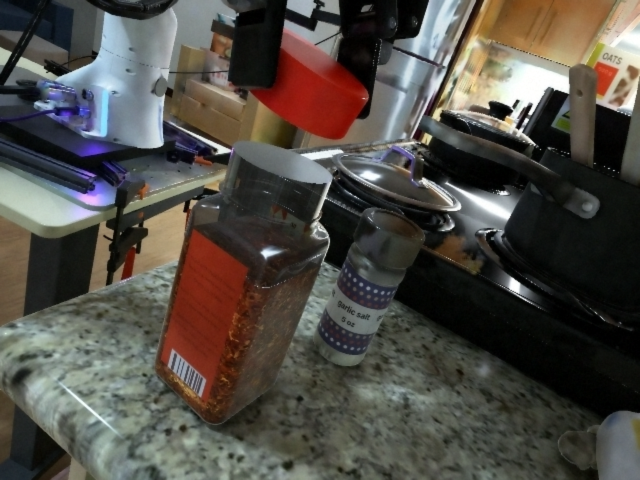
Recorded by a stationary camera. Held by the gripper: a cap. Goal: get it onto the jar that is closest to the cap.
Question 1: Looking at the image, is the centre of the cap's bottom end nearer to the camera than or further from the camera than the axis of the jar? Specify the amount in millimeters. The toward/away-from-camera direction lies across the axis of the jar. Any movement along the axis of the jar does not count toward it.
nearer, 0.3 mm

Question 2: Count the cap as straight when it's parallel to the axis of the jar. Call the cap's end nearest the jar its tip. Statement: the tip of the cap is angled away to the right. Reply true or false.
false

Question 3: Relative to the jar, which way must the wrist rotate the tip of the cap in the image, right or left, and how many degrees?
Right, 13 degrees

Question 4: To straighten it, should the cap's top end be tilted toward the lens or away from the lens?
Away from the lens, 9 degrees.

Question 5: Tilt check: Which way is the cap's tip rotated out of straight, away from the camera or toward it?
The tip is rotated 9° away from the camera.
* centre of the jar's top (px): [284, 160]
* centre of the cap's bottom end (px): [293, 103]
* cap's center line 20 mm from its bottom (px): [316, 64]
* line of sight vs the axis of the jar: 75°
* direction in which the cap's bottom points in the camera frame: [-0.52, 0.70, 0.49]
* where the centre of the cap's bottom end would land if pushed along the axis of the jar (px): [276, 158]
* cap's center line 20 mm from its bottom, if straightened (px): [307, 58]
